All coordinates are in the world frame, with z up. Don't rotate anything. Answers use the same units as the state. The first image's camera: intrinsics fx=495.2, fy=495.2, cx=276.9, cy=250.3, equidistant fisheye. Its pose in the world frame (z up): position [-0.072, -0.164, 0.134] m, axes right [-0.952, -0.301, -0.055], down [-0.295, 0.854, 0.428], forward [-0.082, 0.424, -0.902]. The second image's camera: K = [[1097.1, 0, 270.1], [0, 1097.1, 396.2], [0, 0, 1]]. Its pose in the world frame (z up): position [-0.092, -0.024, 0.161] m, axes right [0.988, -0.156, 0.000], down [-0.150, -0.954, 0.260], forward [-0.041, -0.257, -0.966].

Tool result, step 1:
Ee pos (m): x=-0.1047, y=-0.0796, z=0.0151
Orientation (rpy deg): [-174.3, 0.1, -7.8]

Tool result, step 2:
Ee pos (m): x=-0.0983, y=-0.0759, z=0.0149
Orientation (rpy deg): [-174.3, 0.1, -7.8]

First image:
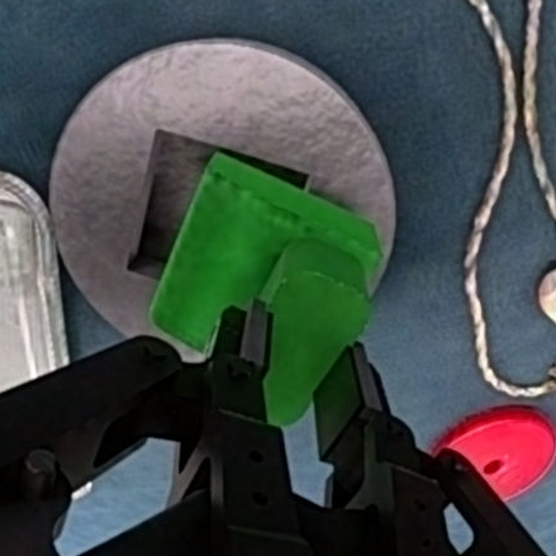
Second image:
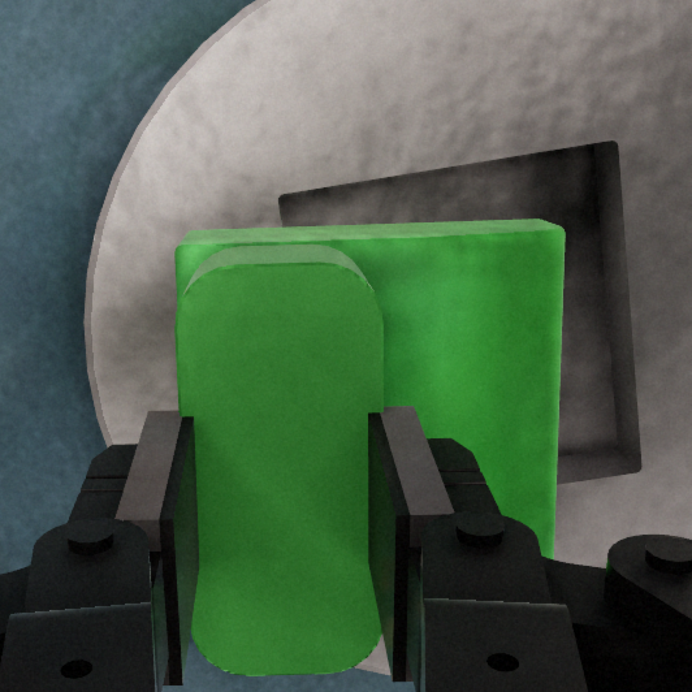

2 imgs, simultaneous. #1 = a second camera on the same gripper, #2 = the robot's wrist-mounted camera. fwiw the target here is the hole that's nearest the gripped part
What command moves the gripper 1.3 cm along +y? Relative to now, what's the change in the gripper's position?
x=0.0000, y=0.0130, z=0.0000
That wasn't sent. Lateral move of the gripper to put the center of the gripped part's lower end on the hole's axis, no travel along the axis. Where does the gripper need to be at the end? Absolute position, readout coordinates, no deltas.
x=-0.0753, y=-0.0725, z=0.0149
